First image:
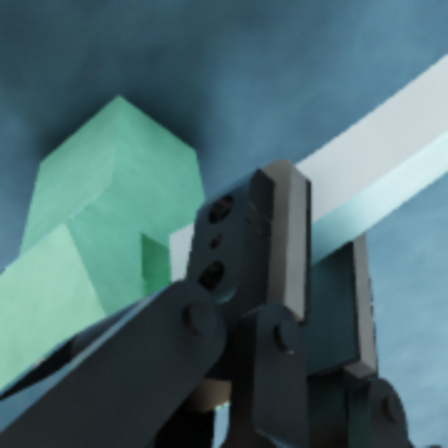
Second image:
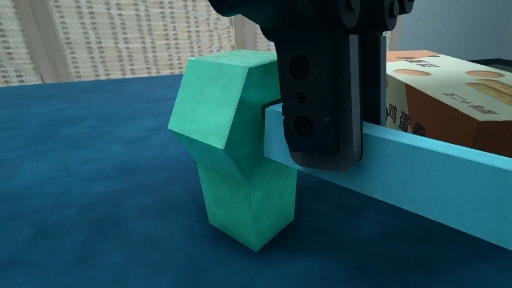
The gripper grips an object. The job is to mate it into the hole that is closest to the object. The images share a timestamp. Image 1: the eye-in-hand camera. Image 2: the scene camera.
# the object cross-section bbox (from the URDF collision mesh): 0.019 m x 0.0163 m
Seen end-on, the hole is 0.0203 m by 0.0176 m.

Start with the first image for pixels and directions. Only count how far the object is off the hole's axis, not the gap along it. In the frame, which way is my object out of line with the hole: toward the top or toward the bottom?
bottom
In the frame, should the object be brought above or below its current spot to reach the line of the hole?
Above
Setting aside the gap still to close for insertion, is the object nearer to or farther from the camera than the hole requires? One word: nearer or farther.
farther
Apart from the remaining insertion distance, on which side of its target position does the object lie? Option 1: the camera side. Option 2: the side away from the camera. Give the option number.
2
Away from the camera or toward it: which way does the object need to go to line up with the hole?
toward
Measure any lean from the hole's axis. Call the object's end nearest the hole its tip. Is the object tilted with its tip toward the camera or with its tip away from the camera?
It's tilted 2° with its tip toward the camera.
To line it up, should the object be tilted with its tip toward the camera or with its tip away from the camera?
Tilt it 2° with its tip away from the camera.
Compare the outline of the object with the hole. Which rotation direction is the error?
Clockwise
